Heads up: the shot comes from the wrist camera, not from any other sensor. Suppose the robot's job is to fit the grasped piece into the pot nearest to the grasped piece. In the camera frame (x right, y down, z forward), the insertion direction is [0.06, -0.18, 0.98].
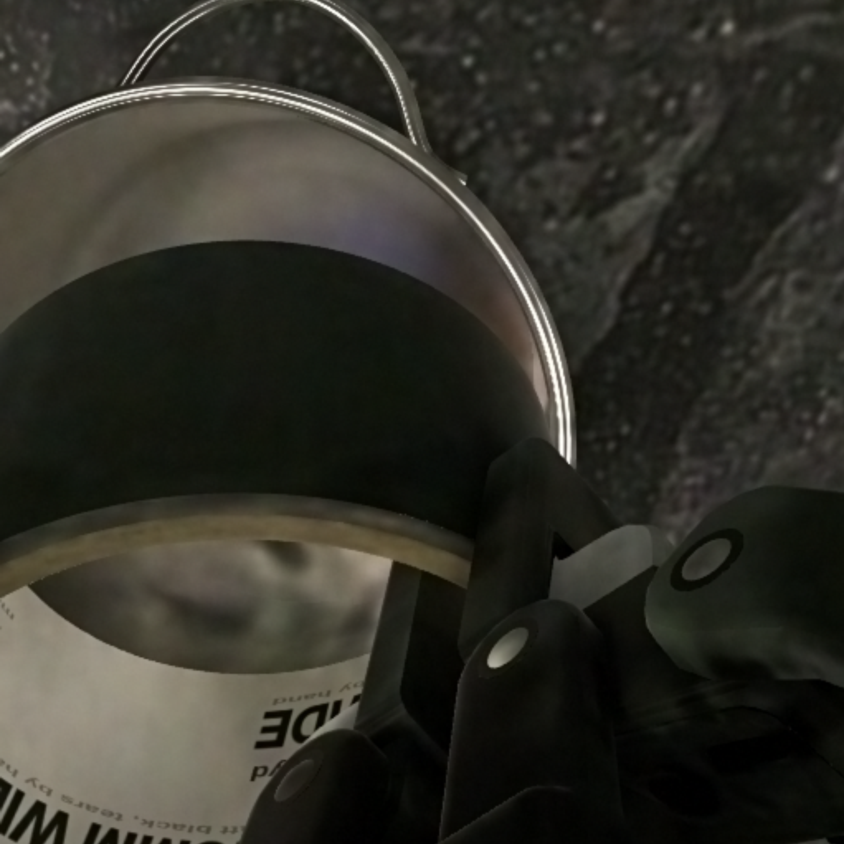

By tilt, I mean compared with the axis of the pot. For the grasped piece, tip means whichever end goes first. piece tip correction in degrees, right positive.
12
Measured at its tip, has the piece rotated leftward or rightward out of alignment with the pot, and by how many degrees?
Leftward, 12°
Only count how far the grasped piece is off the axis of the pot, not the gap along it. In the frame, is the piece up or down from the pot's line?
It's down from the line in the frame.
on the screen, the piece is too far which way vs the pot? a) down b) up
a
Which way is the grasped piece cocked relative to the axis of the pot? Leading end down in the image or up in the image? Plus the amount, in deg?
up, 23°
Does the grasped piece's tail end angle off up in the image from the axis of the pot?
no
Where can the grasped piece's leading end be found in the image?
(262, 497)
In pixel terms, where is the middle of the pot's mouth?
(217, 442)
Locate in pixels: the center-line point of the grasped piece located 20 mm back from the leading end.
(255, 598)
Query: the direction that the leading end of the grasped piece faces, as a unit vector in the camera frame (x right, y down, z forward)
[-0.15, -0.55, 0.82]
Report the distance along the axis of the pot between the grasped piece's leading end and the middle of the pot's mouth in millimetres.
26.0 mm
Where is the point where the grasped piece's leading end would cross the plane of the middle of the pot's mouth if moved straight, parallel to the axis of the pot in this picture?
(306, 447)
